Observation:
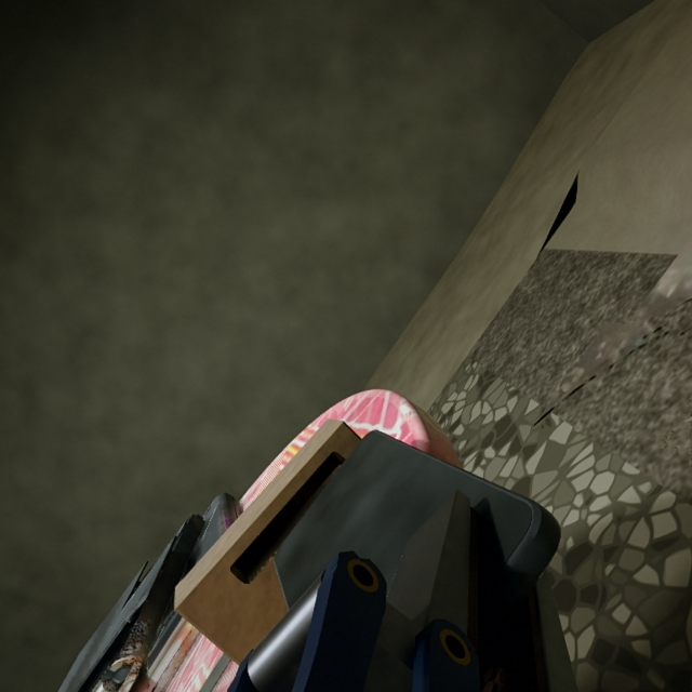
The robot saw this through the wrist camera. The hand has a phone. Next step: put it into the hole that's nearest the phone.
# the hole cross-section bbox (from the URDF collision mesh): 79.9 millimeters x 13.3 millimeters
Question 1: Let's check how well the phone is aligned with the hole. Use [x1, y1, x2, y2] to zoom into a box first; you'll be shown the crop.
[190, 330, 480, 620]
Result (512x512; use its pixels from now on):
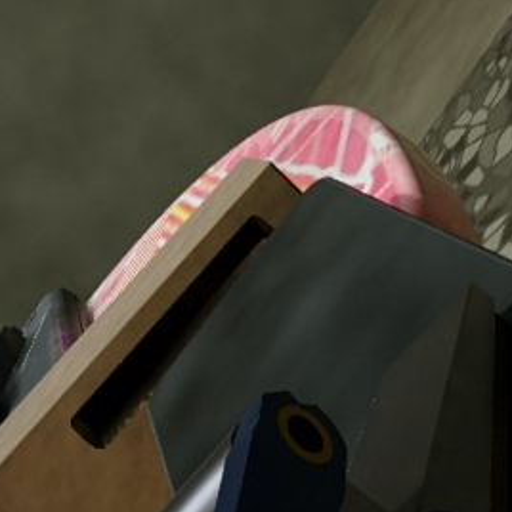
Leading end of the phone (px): (243, 292)
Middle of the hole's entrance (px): (179, 329)
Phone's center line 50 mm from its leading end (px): (284, 342)
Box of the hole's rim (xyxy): [66, 210, 286, 454]
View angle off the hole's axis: 14 degrees
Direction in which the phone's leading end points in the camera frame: [-0.21, 0.02, 0.98]

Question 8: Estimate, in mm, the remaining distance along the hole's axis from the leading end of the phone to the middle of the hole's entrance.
Unclear from nearly end-on: about 19 to 53 mm. A side view would help.

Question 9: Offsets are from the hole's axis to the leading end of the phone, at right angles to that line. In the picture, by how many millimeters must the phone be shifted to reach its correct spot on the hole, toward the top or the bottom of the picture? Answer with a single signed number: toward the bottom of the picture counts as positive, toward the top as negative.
+15.3 mm

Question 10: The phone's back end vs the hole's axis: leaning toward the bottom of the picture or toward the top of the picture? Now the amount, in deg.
Down, 4 degrees

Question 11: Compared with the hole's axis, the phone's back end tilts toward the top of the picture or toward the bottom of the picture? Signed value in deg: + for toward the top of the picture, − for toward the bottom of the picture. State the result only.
-4

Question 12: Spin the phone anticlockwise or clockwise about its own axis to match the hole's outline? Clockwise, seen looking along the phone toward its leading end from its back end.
Clockwise

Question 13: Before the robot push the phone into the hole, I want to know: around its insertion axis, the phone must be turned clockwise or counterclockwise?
Clockwise

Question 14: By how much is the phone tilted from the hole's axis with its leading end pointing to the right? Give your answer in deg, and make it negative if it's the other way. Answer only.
2

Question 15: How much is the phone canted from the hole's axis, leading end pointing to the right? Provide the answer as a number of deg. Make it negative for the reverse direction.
2
